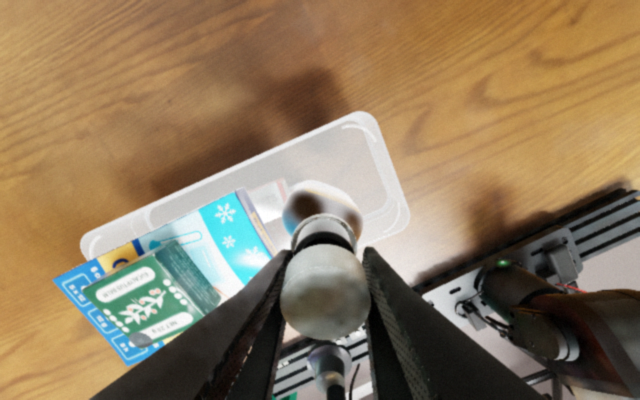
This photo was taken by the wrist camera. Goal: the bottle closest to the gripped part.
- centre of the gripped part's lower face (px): [325, 279]
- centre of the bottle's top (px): [324, 261]
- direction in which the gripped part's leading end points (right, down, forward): [0.02, -0.31, 0.95]
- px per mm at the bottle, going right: 2.5
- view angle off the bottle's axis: 26°
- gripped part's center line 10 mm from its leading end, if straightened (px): [325, 295]
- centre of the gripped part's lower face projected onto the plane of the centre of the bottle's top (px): [324, 274]
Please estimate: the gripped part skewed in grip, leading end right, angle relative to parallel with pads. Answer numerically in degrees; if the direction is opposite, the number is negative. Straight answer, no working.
-1
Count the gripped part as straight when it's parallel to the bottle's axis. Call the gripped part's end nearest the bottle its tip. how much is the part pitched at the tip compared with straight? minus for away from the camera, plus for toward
+6°
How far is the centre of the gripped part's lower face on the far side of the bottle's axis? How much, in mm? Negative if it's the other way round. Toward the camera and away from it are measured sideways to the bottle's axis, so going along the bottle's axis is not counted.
6
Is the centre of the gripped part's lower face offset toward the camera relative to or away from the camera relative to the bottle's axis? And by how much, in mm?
6 mm away
